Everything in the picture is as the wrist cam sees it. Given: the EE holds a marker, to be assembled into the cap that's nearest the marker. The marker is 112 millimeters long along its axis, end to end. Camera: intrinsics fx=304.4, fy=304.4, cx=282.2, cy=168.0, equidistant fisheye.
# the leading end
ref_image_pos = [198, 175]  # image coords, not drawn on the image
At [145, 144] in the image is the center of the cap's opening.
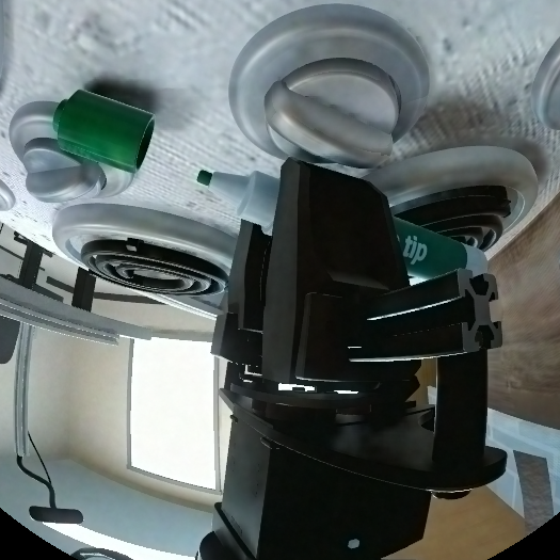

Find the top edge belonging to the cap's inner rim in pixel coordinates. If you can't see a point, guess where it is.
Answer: [153, 119]
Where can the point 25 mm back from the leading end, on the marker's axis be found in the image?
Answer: [284, 207]
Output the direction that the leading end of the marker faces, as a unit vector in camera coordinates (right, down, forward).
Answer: [-0.90, -0.36, -0.25]
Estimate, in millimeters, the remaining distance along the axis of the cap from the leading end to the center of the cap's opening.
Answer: 16 mm
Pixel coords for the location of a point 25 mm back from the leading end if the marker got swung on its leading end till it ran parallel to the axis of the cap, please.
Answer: [284, 202]
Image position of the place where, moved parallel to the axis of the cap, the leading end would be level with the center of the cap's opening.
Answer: [139, 155]
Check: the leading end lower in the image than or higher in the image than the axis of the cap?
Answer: Lower
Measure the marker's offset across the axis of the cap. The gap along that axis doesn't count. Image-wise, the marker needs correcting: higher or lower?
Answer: Higher
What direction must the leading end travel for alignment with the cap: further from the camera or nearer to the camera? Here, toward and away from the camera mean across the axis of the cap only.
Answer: Further
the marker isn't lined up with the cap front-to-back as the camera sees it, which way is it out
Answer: forward, toward the camera
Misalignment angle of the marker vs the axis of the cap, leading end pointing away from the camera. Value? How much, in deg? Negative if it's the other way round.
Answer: 2
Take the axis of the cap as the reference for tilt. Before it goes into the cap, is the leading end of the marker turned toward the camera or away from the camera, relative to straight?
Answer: away
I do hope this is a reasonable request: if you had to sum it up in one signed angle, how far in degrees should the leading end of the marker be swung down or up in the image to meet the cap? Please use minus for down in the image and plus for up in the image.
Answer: -3°
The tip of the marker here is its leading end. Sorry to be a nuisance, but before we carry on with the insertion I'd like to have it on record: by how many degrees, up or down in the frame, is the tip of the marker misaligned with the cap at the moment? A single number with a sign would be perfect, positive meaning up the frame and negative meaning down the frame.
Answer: +3°
